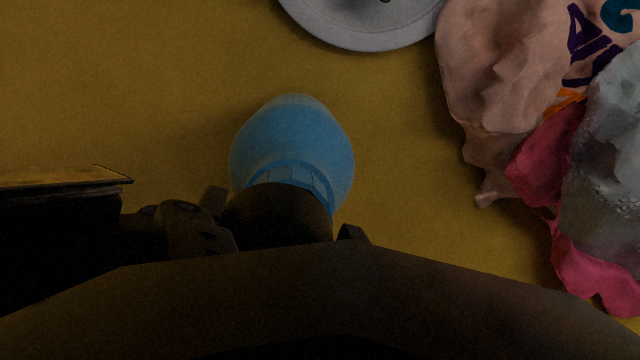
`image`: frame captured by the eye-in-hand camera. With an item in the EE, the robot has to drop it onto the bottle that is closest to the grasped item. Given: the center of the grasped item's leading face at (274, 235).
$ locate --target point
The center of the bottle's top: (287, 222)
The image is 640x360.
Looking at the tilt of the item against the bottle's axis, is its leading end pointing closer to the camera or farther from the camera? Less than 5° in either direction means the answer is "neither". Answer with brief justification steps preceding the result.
Leading end at (274, 235)
10 mm back along its center line: (272, 250)
If it were straight, that would be at (273, 246)
The difference has a component of 4.4 px farther from the camera
At about 3.11 px/mm, that's 4.4 / 3.11 = 1.4 mm
Its rear end leans asin(1.4 / 10) = 8° that way, so its leading end points closer to the camera
=> Closer
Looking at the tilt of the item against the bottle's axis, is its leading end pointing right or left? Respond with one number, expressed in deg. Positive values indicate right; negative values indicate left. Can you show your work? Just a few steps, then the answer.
Leading end at (274, 235)
10 mm back along its center line: (272, 250)
If it were straight, that would be at (273, 246)
The difference has a component of 0.3 px left
At about 3.3 px/mm, that's 0.3 / 3.3 = 0.1 mm
Its rear end leans asin(0.1 / 10) = 1° that way, so its leading end points right
=> +1
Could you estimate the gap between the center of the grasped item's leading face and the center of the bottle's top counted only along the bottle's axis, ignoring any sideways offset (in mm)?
15.4 mm
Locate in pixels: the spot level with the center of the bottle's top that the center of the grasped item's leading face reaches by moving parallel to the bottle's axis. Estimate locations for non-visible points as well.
(276, 221)
